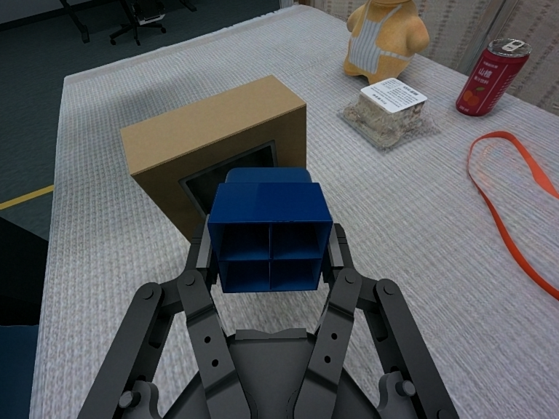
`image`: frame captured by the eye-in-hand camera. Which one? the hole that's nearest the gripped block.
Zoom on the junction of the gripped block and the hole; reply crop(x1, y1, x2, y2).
crop(130, 10, 380, 260)
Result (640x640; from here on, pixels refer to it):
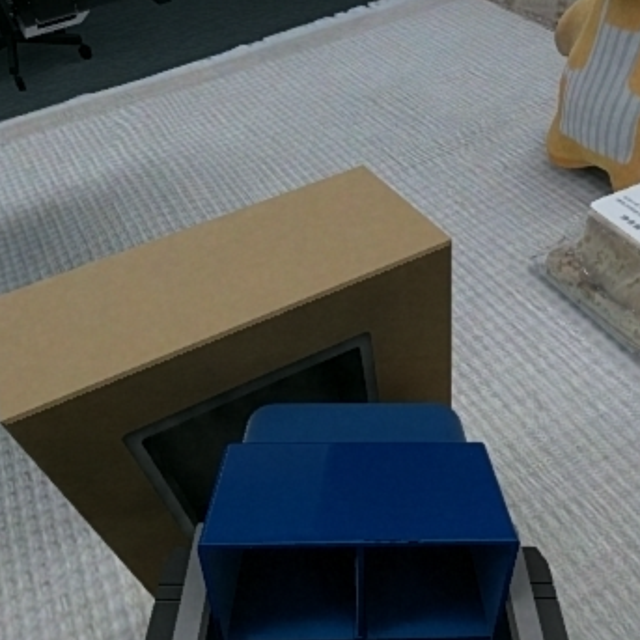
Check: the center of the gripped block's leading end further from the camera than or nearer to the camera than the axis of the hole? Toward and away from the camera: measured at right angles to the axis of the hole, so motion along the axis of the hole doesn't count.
further
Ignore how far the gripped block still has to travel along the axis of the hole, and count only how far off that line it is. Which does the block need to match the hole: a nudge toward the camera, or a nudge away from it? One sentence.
It needs a nudge toward the camera.
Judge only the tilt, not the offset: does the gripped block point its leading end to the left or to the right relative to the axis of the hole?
right
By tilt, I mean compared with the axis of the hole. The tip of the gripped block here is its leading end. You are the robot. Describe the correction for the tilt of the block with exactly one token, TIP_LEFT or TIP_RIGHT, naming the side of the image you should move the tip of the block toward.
TIP_LEFT
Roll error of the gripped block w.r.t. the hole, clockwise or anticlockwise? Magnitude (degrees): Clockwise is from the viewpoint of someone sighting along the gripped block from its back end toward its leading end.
clockwise, 11°
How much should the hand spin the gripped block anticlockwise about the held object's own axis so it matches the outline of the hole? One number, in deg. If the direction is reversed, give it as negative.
+11
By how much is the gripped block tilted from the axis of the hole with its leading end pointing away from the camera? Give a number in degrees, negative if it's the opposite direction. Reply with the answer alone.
+21
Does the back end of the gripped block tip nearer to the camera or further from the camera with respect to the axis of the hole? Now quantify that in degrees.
nearer, 21°
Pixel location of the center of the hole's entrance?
(281, 466)
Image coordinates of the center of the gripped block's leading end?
(355, 491)
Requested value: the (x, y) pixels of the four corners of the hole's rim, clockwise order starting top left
(139, 440), (359, 345), (381, 485), (217, 565)
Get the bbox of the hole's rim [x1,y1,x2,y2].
[139, 345, 381, 565]
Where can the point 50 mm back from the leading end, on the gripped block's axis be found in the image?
(358, 617)
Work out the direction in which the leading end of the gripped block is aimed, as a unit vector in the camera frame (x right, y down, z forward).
[-0.05, -0.63, 0.78]
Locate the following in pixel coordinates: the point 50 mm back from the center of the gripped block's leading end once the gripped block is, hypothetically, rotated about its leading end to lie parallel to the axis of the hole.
(443, 622)
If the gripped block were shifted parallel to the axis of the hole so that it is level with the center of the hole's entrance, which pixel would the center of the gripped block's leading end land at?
(328, 450)
